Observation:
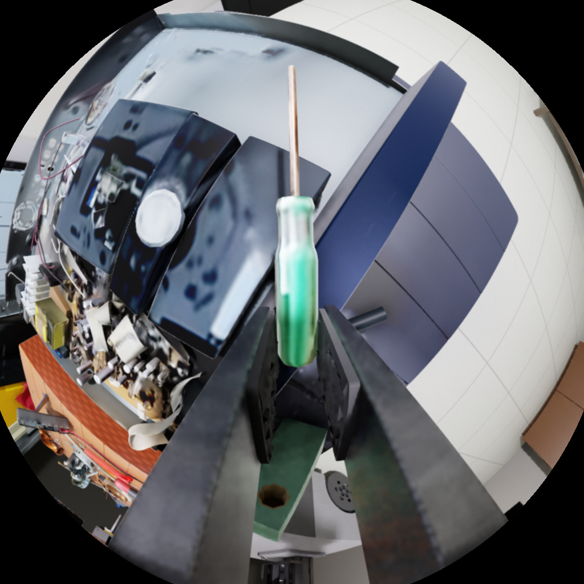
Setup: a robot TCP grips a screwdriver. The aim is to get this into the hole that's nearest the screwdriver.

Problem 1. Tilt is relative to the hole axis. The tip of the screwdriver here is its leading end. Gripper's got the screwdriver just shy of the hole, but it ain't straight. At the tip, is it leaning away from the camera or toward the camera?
Away
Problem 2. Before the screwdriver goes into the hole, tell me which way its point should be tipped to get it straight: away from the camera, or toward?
Toward
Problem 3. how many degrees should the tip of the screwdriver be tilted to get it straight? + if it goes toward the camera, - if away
+4.8°
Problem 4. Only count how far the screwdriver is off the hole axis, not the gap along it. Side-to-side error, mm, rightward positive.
5.9 mm
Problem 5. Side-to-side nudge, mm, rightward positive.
-5.9 mm
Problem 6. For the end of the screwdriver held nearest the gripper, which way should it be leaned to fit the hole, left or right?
right
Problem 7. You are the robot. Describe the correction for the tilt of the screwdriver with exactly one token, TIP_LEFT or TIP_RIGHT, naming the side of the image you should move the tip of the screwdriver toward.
TIP_LEFT
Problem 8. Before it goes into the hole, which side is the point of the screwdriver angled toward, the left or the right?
It's angled toward the right.
